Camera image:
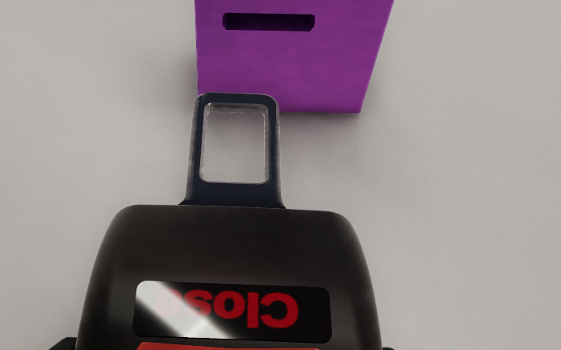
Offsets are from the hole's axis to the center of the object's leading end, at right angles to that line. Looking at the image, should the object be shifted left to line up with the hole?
No
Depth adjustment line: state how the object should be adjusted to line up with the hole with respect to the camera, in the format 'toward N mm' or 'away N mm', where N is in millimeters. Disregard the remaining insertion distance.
toward 3.9 mm
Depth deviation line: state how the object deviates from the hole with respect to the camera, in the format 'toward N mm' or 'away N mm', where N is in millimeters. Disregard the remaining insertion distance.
away 3.9 mm
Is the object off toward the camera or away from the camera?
away from the camera
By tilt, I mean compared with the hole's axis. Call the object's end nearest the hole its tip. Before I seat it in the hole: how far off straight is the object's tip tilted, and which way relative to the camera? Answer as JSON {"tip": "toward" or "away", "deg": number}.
{"tip": "away", "deg": 9}
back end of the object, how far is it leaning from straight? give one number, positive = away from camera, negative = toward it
-9°
